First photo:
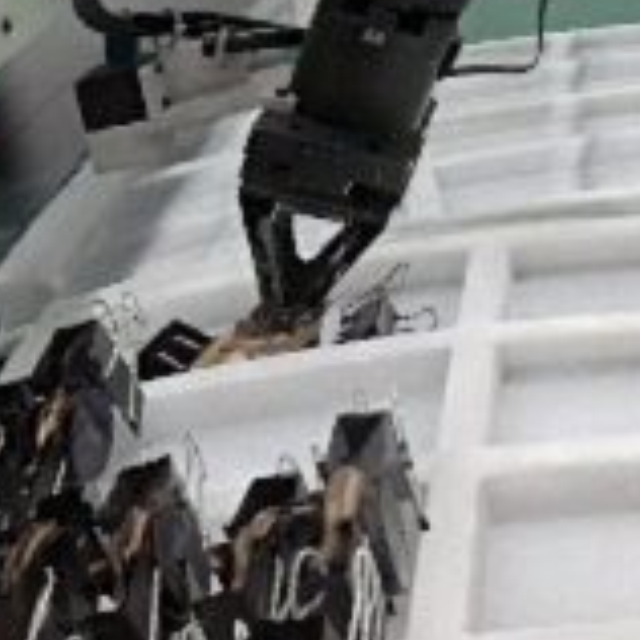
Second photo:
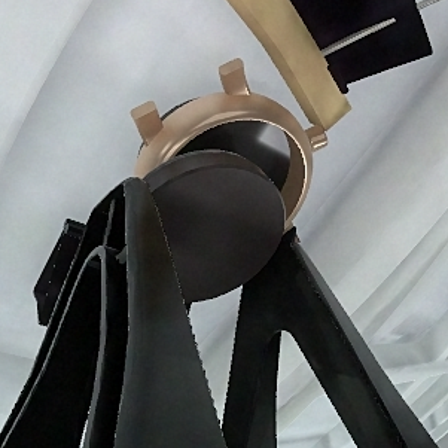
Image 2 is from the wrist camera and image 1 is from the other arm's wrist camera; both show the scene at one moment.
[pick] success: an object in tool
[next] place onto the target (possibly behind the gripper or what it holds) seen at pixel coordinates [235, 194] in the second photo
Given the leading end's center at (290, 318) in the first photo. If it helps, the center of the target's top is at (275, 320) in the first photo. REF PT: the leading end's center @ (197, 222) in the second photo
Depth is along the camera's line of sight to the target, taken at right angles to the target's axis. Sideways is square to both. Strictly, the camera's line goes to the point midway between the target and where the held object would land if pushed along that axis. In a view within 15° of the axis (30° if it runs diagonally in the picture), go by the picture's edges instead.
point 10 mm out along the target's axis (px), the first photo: (270, 301)
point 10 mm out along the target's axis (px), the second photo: (253, 221)
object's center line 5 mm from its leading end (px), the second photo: (205, 236)
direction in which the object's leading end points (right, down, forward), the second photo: [-0.35, -0.58, 0.74]
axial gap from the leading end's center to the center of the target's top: 2 mm
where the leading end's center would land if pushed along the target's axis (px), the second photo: (194, 217)
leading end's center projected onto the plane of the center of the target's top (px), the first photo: (291, 321)

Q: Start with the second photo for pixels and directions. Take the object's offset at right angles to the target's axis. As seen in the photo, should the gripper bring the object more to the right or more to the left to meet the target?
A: It should bring it more to the right.

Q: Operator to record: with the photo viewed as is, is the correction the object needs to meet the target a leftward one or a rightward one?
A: Rightward

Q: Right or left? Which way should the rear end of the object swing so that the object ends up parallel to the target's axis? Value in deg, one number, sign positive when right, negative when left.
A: 0

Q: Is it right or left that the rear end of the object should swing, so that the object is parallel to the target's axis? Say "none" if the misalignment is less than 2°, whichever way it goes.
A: none
